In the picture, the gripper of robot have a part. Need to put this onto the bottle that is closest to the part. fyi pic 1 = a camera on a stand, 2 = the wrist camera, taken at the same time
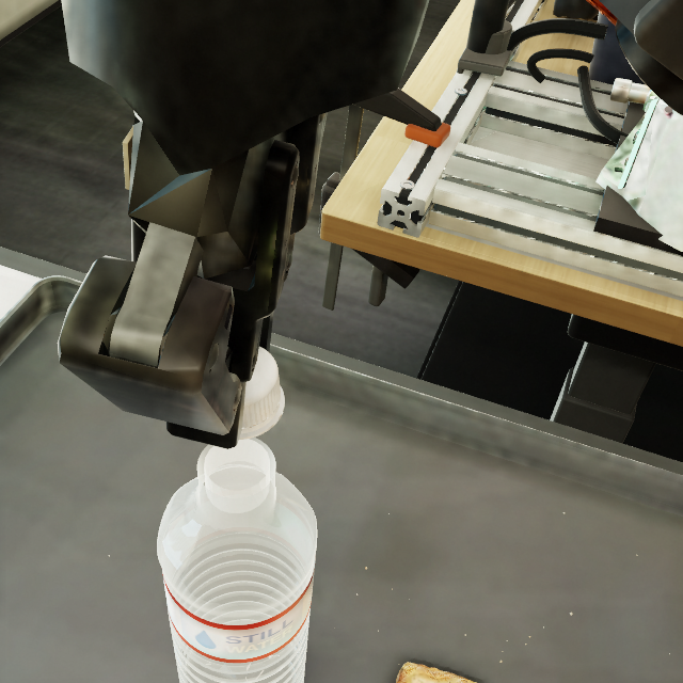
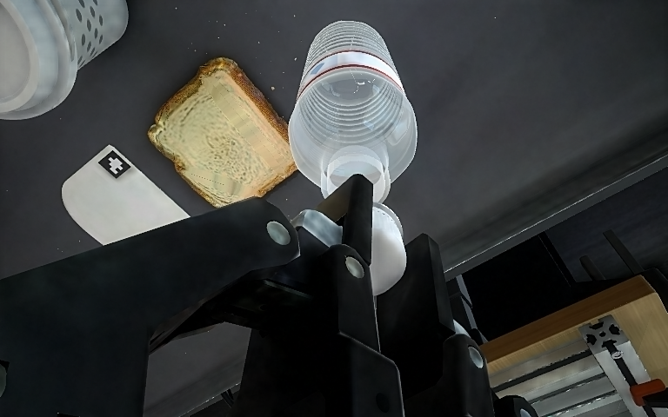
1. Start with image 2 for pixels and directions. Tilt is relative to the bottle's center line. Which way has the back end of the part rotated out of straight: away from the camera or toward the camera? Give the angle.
Toward the camera, 6.1°

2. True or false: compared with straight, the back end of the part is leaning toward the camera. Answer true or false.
true

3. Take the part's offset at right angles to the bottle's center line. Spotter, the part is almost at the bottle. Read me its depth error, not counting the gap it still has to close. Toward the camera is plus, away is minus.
-2.2 mm

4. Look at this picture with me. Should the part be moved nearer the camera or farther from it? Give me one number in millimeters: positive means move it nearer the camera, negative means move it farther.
+2.2 mm

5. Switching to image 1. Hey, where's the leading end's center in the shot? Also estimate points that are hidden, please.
(241, 405)

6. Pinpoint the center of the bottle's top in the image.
(237, 462)

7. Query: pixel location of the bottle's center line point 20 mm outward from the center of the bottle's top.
(236, 425)

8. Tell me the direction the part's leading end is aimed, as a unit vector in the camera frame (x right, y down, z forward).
[0.02, 0.67, 0.74]

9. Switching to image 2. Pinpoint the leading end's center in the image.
(360, 236)

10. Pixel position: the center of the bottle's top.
(356, 187)

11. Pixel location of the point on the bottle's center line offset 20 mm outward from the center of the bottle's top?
(358, 216)

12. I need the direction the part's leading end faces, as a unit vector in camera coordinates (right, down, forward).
[-0.01, -0.45, 0.89]

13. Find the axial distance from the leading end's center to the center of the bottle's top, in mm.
28.2 mm

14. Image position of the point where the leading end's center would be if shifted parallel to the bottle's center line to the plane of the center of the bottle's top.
(357, 191)

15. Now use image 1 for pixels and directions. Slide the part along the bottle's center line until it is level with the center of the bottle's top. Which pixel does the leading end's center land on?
(242, 459)
